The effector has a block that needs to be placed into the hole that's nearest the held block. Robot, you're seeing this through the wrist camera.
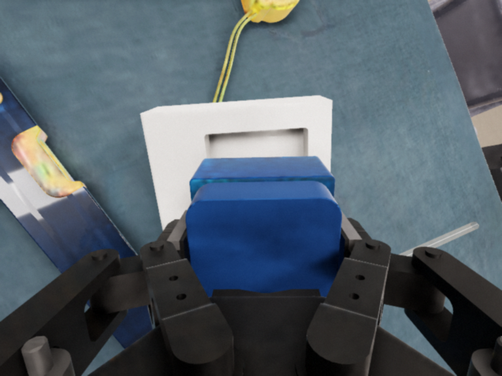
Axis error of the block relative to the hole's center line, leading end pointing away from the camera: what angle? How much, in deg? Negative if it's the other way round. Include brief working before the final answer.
Leading end at [261, 210]
50 mm back along its center line: [263, 260]
If it were straight, that would be at [264, 262]
The difference has a component of 1.8 px toward the camera
At about 2.05 px/mm, that's 1.8 / 2.05 = 0.9 mm
Its rear end leans asin(0.9 / 50) = 1° that way, so its leading end points away from the camera
=> +1
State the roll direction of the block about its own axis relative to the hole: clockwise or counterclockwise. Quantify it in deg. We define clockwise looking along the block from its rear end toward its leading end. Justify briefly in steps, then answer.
Across its leading end, its midline runs from [206, 211] to [316, 209]
Matched to the hole, that would run from [206, 214] to [316, 207]
So it's rolled about 2° clockwise
=> Clockwise, 2°
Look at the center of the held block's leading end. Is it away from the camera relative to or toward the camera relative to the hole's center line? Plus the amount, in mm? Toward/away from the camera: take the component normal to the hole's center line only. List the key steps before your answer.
Leading end at [261, 210], hole at [258, 180]
Gap along the axis ≈ 28.1 mm
Pushed straight in, it lands at [260, 192]
Its miss has a component of 12.5 px away from the camera
Scale that way ≈ 1.44 px/mm
Offset = 12.5 / 1.44 = 8.7 mm
=> Away, 8.7 mm
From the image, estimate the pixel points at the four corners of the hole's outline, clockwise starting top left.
[203, 134], [308, 127], [308, 221], [215, 226]
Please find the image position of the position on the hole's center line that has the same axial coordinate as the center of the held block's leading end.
[259, 196]
